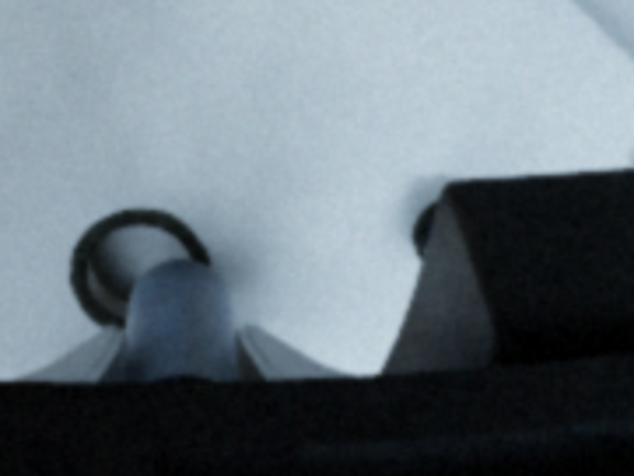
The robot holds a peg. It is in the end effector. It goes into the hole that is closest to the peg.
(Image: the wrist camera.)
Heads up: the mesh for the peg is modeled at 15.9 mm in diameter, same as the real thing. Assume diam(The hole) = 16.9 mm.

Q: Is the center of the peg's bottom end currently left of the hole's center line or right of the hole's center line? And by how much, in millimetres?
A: 7 mm right

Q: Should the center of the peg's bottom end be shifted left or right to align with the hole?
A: left

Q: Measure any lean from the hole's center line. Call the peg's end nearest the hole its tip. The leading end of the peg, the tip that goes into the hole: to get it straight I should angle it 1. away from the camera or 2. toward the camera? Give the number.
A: 2

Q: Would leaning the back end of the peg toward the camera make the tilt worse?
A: Yes

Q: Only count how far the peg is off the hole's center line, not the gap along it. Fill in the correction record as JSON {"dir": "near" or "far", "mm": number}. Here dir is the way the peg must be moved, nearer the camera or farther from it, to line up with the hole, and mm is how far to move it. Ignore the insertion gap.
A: {"dir": "near", "mm": 3}

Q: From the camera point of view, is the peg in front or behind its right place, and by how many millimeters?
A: Behind, 3 mm

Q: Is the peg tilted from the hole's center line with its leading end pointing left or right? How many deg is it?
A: 0°

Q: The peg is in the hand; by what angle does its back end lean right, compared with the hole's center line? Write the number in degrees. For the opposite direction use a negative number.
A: 0
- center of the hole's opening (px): [140, 275]
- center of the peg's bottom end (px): [181, 306]
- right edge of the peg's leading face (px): [232, 308]
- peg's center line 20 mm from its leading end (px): [181, 351]
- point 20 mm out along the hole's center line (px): [135, 329]
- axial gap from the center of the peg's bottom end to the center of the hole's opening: 4 mm
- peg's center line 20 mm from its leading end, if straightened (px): [180, 364]
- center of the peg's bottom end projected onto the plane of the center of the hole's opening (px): [181, 296]
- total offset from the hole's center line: 7 mm
